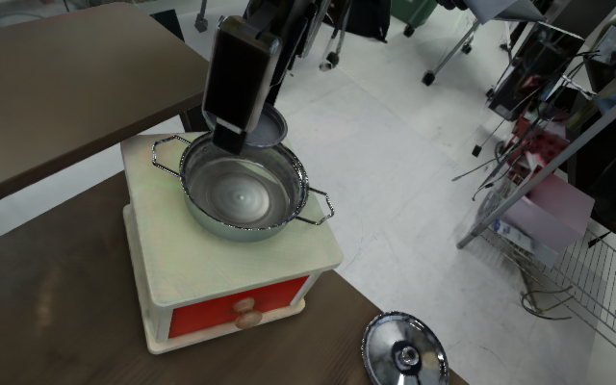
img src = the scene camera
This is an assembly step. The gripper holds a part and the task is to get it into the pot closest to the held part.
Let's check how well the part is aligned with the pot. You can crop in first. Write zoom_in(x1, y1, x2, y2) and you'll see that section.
zoom_in(90, 0, 360, 270)
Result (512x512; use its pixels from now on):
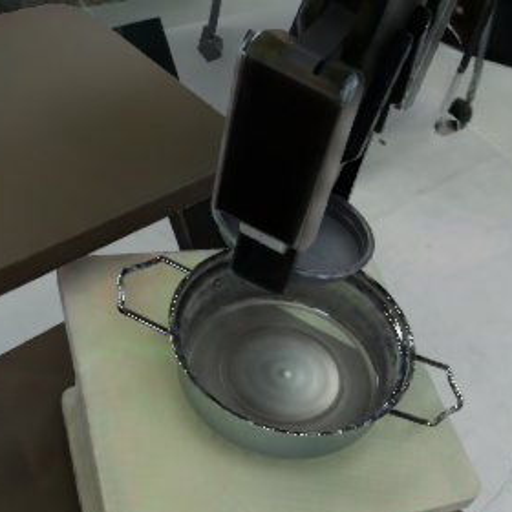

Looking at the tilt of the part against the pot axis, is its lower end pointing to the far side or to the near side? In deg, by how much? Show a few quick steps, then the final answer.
Lower end at [290, 237]
10 mm back along its center line: [297, 217]
If it were straight, that would be at [295, 219]
The difference has a component of 2.3 px to the far side
At about 1.64 px/mm, that's 2.3 / 1.64 = 1.4 mm
Its rear end leans asin(1.4 / 10) = 8° that way, so its lower end points to the near side
Answer: Near side, 8 deg

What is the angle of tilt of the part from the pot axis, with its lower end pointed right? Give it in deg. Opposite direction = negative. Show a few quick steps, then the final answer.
Lower end at [290, 237]
10 mm back along its center line: [297, 217]
If it were straight, that would be at [295, 219]
The difference has a component of 1.0 px right
At about 2.57 px/mm, that's 1.0 / 2.57 = 0.4 mm
Its rear end leans asin(0.4 / 10) = 2° that way, so its lower end points left
Answer: -2

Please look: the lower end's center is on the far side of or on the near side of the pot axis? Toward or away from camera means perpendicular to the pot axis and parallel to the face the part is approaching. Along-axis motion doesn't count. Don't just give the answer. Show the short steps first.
Lower end at [290, 237], pot at [298, 330]
Gap along the axis ≈ 19.0 mm
Pushed straight in, it lands at [281, 269]
Its miss has a component of 52.9 px to the far side
Scale that way ≈ 1.74 px/mm
Offset = 52.9 / 1.74 = 30.4 mm
Answer: Far side
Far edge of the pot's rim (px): [320, 252]
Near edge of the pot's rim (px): [271, 426]
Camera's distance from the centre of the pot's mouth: 31.4 cm
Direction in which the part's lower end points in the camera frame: [-0.37, 0.69, 0.63]
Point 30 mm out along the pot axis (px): [315, 279]
